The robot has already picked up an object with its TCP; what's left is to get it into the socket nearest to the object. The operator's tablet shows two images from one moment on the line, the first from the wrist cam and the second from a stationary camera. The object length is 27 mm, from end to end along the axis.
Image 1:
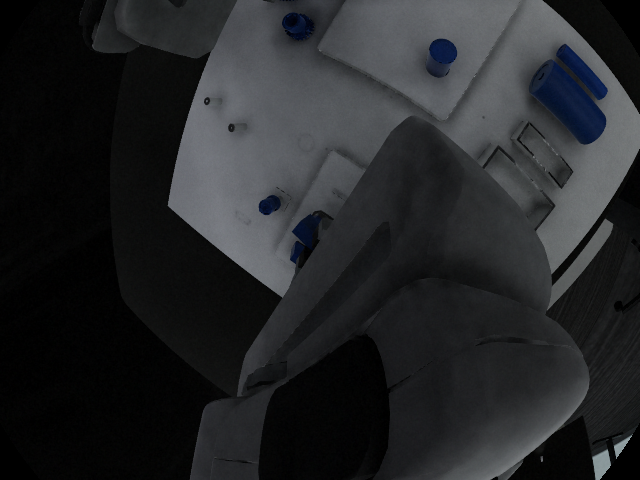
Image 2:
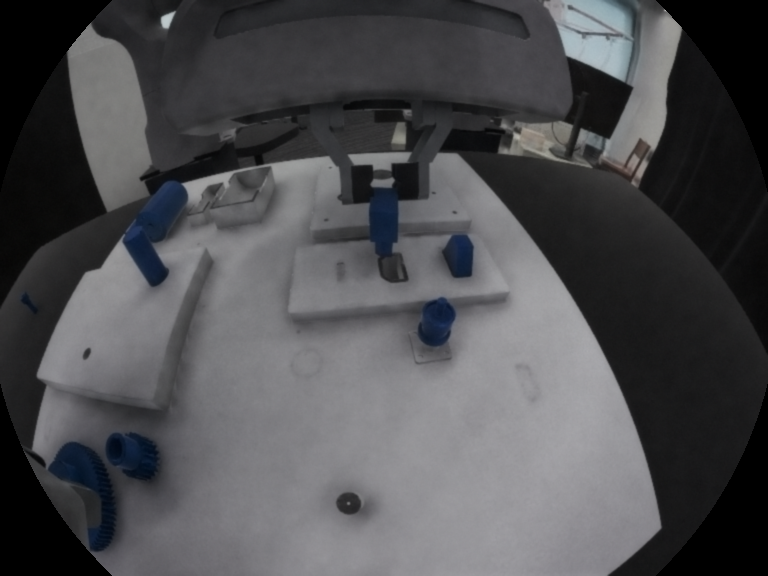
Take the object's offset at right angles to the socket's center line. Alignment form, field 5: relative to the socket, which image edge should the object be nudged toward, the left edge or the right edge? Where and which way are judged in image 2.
Right edge
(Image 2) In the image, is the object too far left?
Yes
